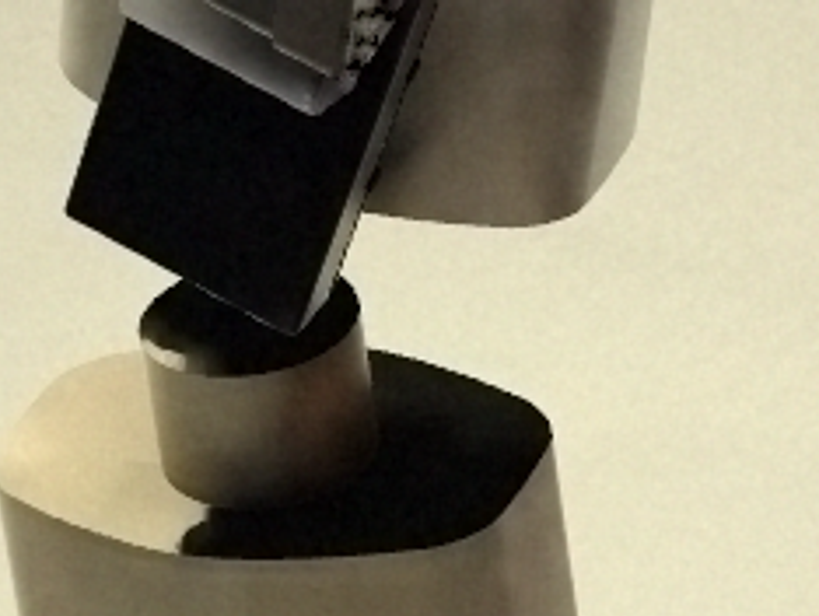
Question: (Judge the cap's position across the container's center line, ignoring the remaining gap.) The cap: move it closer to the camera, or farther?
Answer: Closer

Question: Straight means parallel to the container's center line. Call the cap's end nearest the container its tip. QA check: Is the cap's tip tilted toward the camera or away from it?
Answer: The tip is tilted 6.7° away from the camera.

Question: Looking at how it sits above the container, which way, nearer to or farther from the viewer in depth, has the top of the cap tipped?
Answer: Toward the viewer

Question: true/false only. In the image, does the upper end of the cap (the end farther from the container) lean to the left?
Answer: false

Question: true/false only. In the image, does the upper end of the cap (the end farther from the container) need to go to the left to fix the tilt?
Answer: true

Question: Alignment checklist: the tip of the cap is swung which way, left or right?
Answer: left

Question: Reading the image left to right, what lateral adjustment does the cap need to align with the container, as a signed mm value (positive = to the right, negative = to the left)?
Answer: -10.6 mm

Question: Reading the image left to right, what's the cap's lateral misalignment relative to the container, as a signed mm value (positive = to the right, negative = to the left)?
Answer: +10.6 mm
